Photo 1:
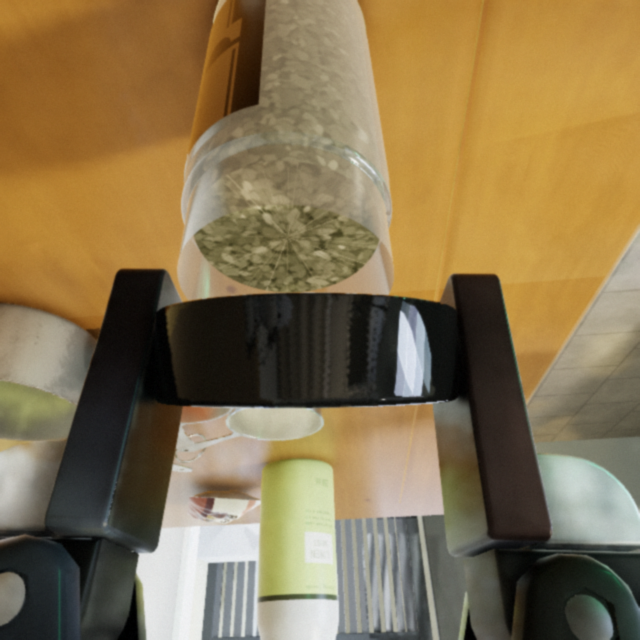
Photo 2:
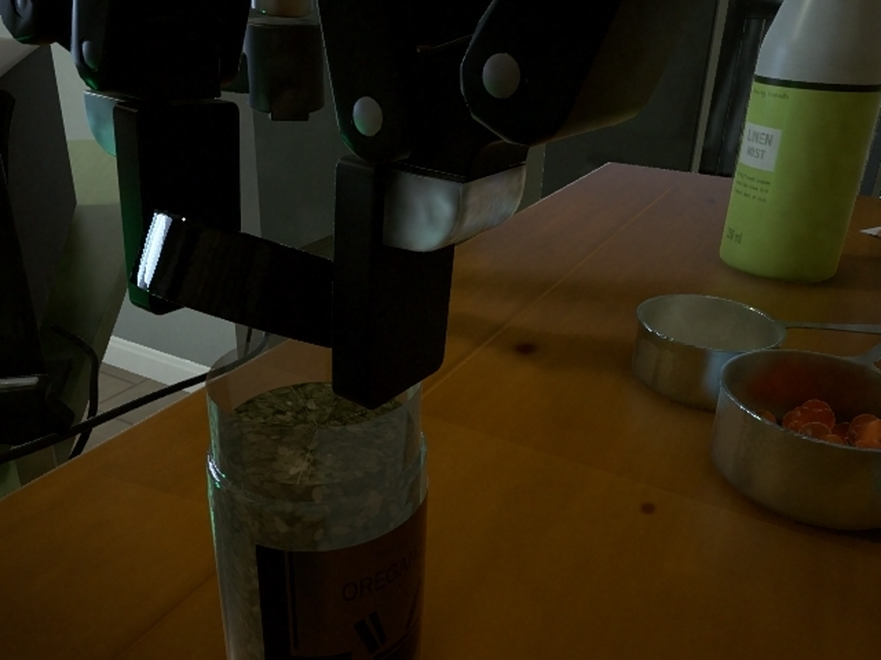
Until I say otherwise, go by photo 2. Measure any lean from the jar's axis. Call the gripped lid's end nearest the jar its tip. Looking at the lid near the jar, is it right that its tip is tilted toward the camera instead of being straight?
Yes
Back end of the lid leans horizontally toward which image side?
Right
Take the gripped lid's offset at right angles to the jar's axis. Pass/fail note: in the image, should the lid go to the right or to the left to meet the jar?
To the right
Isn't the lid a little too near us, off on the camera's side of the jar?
Yes
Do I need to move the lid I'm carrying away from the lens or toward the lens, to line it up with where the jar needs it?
I need to move it away from the lens.
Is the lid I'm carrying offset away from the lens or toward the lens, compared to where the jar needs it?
It's offset toward the lens.
